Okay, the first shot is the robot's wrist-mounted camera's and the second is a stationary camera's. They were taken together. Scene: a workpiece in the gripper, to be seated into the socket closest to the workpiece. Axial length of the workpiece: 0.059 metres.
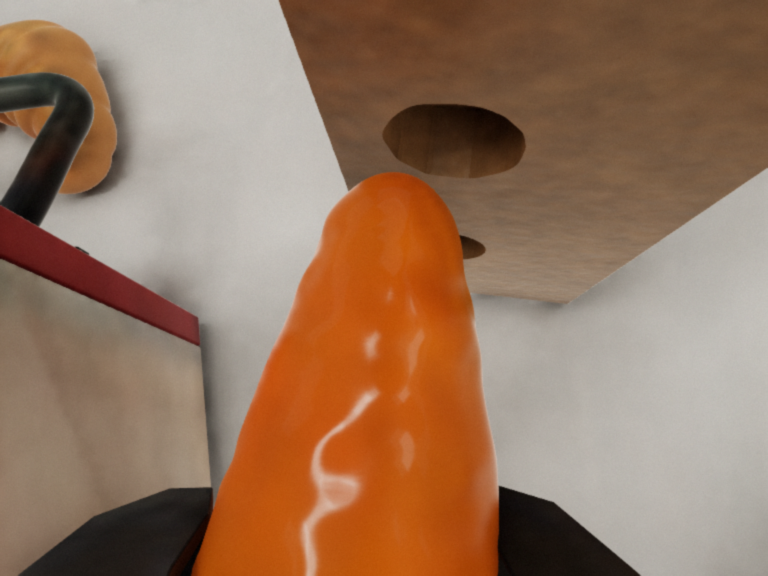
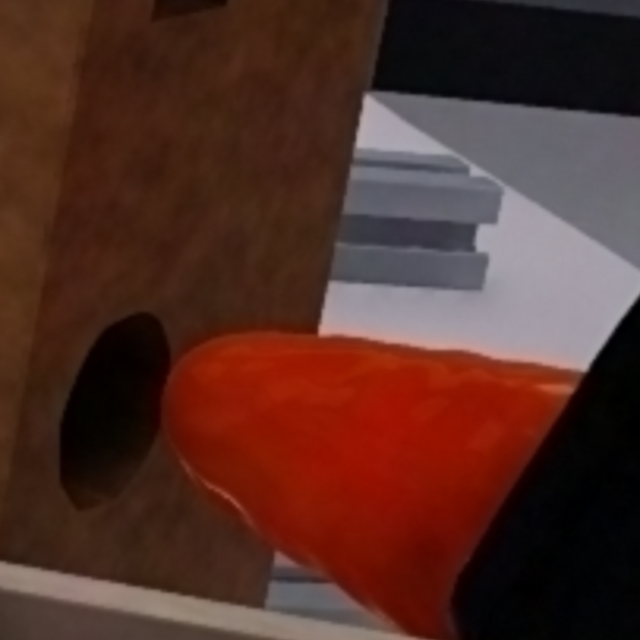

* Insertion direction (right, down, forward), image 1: [0.14, -0.97, 0.21]
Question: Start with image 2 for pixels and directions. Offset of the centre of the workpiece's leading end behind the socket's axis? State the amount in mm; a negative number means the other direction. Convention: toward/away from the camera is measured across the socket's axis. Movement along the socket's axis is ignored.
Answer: -7.5
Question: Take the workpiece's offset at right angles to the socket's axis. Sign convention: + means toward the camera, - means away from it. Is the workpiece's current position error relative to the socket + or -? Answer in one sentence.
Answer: The error is +.
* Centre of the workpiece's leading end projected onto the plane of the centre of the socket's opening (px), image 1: (408, 116)
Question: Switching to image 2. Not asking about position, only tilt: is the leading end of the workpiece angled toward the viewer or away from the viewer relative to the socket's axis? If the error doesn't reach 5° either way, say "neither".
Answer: neither
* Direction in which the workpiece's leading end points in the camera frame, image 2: [-0.84, -0.29, 0.46]
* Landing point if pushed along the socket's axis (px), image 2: (93, 357)
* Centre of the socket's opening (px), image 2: (115, 409)
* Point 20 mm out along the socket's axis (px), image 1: (436, 291)
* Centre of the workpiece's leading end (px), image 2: (171, 385)
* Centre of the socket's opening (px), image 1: (454, 145)
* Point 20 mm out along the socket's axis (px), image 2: (308, 479)
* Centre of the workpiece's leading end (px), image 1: (400, 177)
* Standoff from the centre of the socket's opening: 8.1 mm
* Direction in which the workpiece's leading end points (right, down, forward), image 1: [0.12, -0.97, 0.19]
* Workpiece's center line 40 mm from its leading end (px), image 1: (355, 541)
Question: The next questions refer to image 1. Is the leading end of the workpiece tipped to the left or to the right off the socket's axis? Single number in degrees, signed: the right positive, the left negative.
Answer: -1
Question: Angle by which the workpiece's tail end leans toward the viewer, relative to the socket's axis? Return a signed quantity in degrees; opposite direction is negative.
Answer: -1
